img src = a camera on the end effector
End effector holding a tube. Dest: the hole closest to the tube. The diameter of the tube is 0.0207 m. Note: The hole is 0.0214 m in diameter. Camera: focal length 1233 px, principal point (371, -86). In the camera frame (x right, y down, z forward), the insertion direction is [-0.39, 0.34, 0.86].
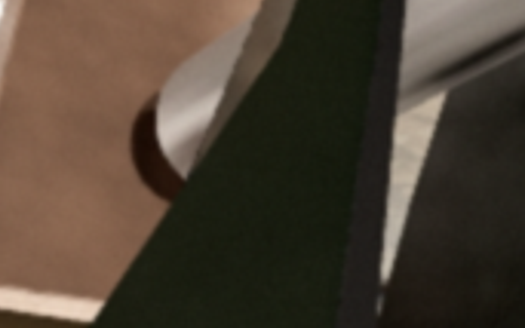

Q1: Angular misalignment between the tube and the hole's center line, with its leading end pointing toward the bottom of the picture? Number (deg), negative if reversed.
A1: -3.0
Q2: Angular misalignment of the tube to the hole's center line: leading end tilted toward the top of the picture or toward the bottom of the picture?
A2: Up
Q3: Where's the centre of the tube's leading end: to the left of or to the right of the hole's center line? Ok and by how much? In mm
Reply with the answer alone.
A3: 4.5 mm left
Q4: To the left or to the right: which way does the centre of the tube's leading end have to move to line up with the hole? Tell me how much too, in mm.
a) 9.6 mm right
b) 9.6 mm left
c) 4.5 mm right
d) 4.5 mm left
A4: c
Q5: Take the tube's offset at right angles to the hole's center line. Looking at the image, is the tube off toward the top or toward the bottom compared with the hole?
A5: It's off toward the bottom of the image.
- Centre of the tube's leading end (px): (228, 120)
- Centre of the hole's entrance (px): (193, 143)
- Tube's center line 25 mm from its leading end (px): (276, 90)
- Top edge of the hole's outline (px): (196, 81)
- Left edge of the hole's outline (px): (130, 138)
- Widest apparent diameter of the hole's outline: 127 px
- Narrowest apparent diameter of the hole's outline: 122 px
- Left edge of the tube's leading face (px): (155, 114)
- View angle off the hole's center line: 18.4 degrees
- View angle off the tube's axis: 16.1 degrees
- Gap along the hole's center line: 35.4 mm
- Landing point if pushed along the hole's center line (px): (165, 161)
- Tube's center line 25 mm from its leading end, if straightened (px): (286, 81)
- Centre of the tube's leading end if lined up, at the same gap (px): (259, 99)
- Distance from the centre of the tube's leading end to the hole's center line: 5.6 mm
